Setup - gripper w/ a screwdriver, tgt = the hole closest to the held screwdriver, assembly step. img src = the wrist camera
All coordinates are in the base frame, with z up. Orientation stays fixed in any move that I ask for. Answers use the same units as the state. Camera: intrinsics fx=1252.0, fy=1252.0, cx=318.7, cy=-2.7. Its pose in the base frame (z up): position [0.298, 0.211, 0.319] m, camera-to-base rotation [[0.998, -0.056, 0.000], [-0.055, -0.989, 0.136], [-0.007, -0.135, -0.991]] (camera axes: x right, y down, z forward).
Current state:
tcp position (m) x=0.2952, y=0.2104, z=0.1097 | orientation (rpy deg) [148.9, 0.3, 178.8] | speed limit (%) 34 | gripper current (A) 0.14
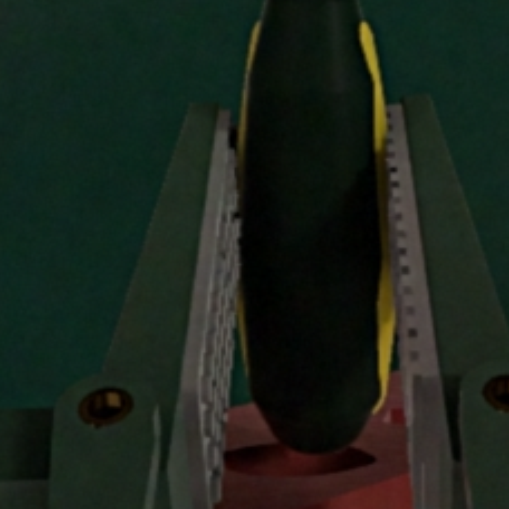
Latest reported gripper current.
0.14 A
